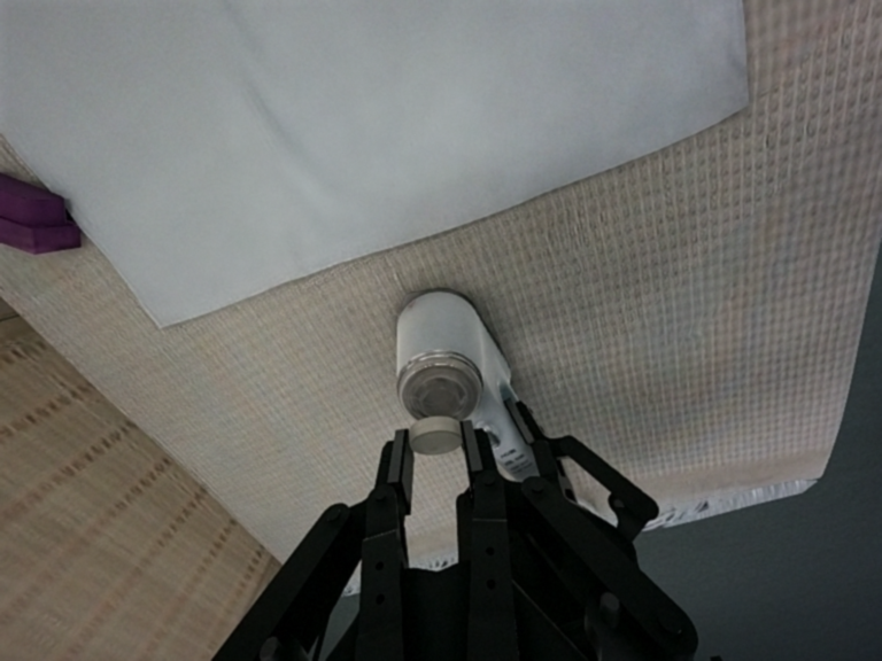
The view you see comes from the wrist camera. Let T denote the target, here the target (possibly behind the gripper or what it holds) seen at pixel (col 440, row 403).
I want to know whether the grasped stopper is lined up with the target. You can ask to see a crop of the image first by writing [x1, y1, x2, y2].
[380, 340, 500, 460]
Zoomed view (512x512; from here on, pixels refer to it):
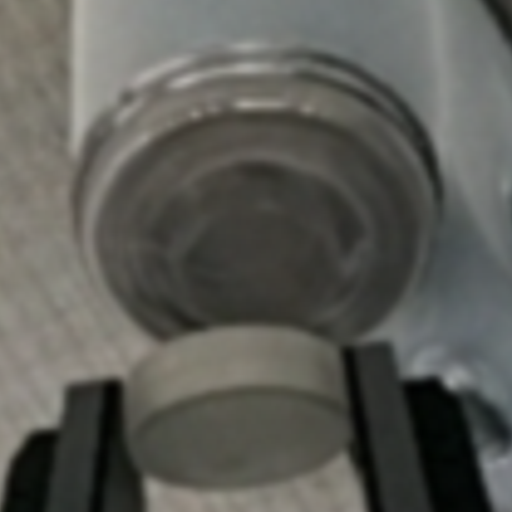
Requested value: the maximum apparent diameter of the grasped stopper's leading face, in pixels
225
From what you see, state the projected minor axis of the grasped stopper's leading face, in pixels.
108
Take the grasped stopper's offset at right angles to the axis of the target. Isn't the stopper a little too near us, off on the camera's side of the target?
No
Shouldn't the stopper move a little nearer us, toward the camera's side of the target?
Yes
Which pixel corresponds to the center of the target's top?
(256, 273)
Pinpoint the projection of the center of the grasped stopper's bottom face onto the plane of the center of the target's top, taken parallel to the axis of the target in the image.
(237, 320)
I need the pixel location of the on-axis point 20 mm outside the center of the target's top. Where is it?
(256, 374)
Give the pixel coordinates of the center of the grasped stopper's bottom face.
(236, 384)
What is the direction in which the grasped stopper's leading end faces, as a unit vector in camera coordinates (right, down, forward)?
[-0.10, -0.69, 0.72]
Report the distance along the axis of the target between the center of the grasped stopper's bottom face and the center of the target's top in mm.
12.6 mm
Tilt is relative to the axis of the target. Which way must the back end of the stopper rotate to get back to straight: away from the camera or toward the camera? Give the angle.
Toward the camera, 19°
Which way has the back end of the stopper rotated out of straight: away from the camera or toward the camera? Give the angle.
Away from the camera, 19°
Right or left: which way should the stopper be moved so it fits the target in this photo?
right
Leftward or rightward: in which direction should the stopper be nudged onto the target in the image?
Rightward
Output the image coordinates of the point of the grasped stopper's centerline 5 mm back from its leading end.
(239, 419)
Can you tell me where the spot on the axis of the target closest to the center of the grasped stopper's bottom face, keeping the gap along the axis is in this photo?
(256, 334)
